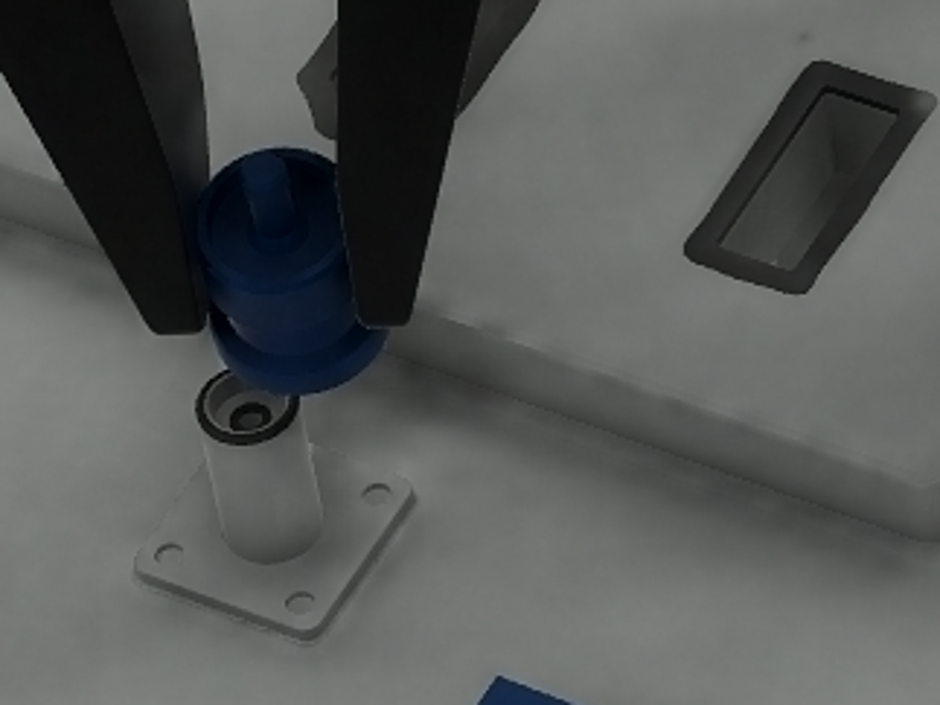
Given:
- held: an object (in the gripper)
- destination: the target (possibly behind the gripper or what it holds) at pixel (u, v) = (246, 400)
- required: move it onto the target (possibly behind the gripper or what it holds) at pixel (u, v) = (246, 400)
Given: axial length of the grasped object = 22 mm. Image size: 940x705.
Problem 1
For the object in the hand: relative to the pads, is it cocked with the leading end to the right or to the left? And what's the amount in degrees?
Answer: 0°
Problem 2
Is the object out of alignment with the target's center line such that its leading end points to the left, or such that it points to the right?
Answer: right
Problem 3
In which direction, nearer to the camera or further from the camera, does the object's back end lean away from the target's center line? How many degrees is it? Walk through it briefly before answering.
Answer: Leading end at [303, 320]
20 mm back along its center line: [264, 185]
If it were straight, that would be at [268, 149]
The difference has a component of 31.6 px nearer to the camera
At about 9.54 px/mm, that's 31.6 / 9.54 = 3.3 mm
Its back end leans asin(3.3 / 20) = 9° that way, so its leading end points further from the camera
=> 9° nearer
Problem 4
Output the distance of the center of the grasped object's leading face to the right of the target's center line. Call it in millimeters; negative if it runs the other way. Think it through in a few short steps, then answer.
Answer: Leading end at [303, 320], target at [246, 400]
Gap along the axis ≈ 10.1 mm
Pushed straight on, it lands at [320, 403]
Its miss has a component of 71.3 px to the right
Scale that way ≈ 12.55 px/mm
Offset = 71.3 / 12.55 = 5.7 mm
=> +5.7
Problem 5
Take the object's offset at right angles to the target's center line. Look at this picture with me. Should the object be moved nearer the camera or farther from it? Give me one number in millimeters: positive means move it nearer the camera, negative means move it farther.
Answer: -1.9 mm
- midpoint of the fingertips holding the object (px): [306, 299]
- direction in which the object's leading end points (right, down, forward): [0.14, 0.49, 0.86]
